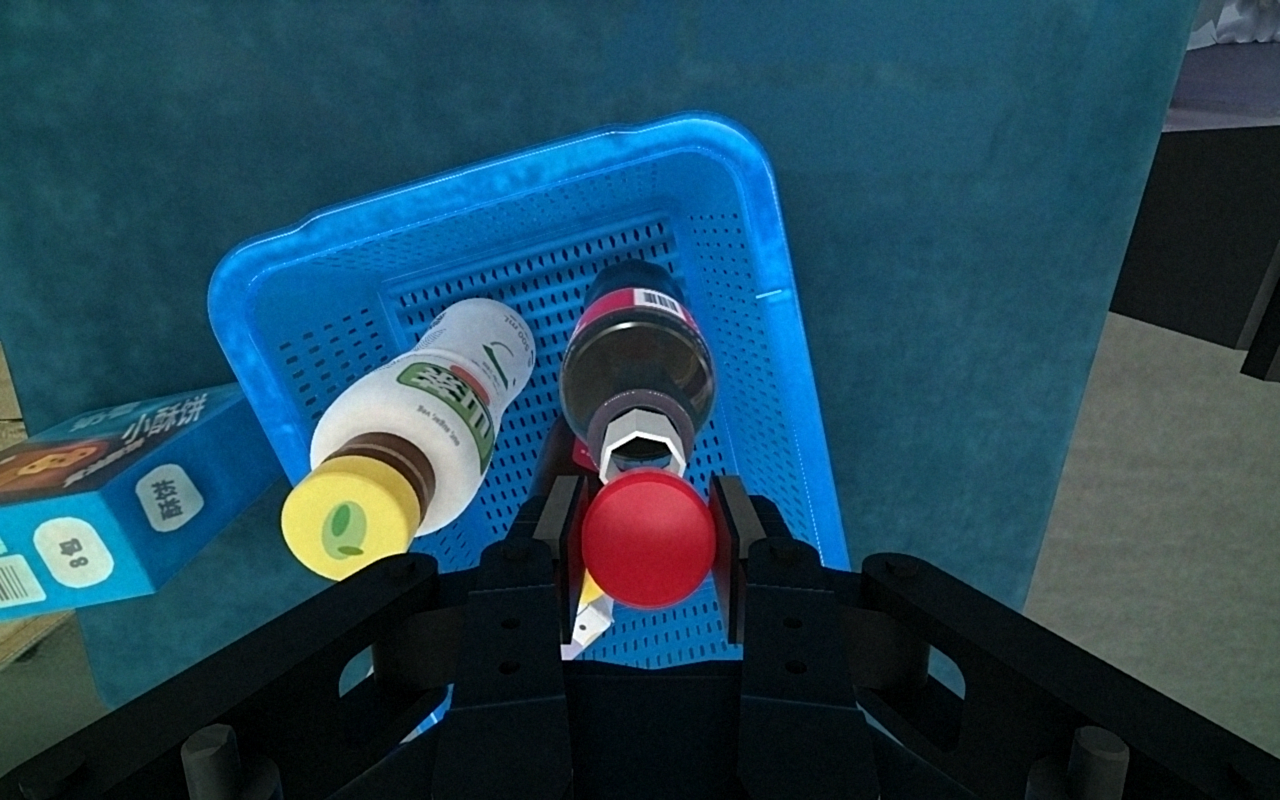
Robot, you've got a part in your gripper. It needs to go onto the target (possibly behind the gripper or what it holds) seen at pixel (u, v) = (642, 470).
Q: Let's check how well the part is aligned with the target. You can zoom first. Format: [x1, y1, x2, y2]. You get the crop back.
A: [500, 370, 760, 630]
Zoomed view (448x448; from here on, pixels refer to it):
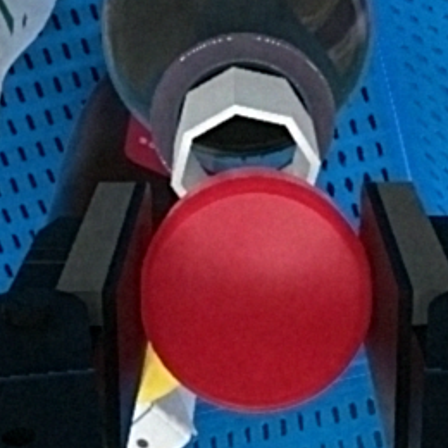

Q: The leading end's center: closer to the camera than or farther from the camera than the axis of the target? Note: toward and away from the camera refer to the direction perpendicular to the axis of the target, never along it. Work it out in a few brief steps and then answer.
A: Leading end at (254, 271), target at (245, 173)
Gap along the axis ≈ 26.7 mm
Pushed straight on, it lands at (249, 188)
Its miss has a component of 14.9 px farther from the camera
Scale that way ≈ 5.42 px/mm
Offset = 14.9 / 5.42 = 2.7 mm
Final answer: farther

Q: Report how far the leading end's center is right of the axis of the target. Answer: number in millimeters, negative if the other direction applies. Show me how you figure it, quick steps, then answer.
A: Leading end at (254, 271), target at (245, 173)
Gap along the axis ≈ 26.7 mm
Pushed straight on, it lands at (249, 188)
Its miss has a component of 3.0 px right
Scale that way ≈ 6.01 px/mm
Offset = 3.0 / 6.01 = 0.5 mm
Final answer: +0.5

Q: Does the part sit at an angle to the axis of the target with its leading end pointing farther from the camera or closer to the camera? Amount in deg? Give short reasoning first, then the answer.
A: If it were straight, the part would be seen about 31° from end-on
It's seen about 9° from end-on
Its rear end leans 31 - 9 = 22° closer to the camera, so its leading end points farther from the camera
Final answer: farther, 22°

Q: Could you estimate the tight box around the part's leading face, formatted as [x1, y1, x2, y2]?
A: [151, 168, 357, 376]

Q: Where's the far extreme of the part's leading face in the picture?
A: (260, 376)

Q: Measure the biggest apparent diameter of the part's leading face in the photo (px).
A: 210 px

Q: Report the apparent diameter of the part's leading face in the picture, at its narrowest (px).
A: 207 px

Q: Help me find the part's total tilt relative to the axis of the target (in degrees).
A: 22°
